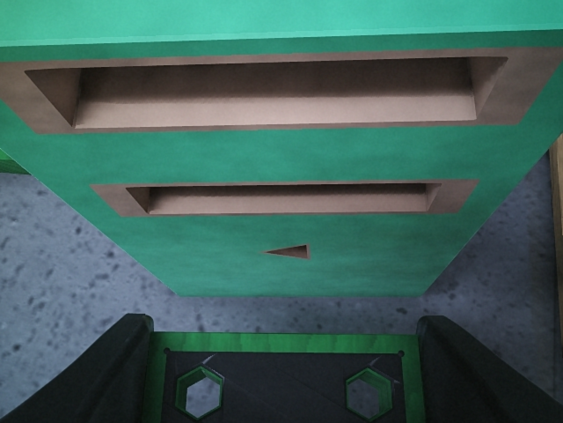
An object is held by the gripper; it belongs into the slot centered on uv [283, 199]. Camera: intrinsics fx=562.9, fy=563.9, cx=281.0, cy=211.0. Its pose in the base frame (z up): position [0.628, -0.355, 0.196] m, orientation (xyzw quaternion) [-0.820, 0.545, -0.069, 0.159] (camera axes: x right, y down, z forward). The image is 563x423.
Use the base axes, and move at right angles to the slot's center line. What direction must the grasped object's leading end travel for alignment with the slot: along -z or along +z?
+z

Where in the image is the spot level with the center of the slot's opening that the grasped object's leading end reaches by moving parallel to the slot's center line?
x=284, y=238

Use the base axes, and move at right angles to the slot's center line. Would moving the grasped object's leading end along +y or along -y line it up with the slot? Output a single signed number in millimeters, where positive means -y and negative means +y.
1

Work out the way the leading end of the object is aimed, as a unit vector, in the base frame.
[0.92, 0.39, -0.08]

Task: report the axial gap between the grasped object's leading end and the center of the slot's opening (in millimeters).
23 mm

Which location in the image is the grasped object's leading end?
x=283, y=339

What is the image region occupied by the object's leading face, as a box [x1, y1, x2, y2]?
[149, 331, 418, 347]

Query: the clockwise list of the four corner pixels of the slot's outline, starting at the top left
x=124, y=187, x=442, y=182, x=427, y=211, x=147, y=214

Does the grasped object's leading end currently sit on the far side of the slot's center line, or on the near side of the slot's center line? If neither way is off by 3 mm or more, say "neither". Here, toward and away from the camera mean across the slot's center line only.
Far side

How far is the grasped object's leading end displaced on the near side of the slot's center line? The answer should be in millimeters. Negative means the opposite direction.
-25

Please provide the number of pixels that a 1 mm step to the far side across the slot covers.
1.9

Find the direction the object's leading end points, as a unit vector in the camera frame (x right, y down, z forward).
[0.01, -0.91, 0.41]

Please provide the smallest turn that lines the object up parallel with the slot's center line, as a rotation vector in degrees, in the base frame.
[2, -4, -1]

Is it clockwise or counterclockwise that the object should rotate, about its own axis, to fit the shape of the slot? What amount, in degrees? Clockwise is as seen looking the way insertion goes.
Counterclockwise, 5°

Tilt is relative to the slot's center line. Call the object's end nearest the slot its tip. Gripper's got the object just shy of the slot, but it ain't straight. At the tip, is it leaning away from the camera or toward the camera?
Away

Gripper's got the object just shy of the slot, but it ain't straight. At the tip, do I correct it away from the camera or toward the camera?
Toward
